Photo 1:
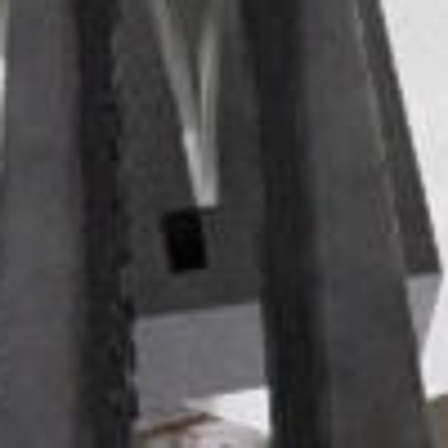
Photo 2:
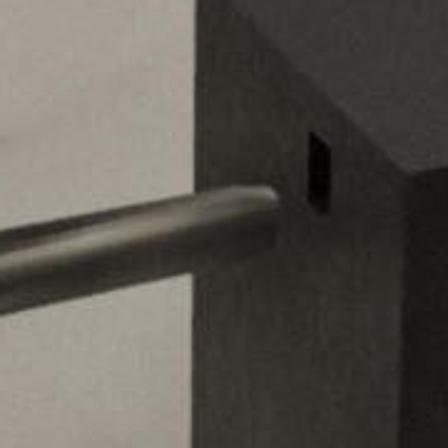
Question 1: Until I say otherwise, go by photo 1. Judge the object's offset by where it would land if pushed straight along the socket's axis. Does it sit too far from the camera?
Yes.
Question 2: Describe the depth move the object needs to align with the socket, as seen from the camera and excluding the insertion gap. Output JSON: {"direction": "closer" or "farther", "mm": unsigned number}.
{"direction": "closer", "mm": 6.1}
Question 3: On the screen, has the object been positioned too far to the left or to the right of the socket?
It has been positioned too far to the right.
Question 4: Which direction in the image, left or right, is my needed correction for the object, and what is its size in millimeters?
Left, 4.1 mm
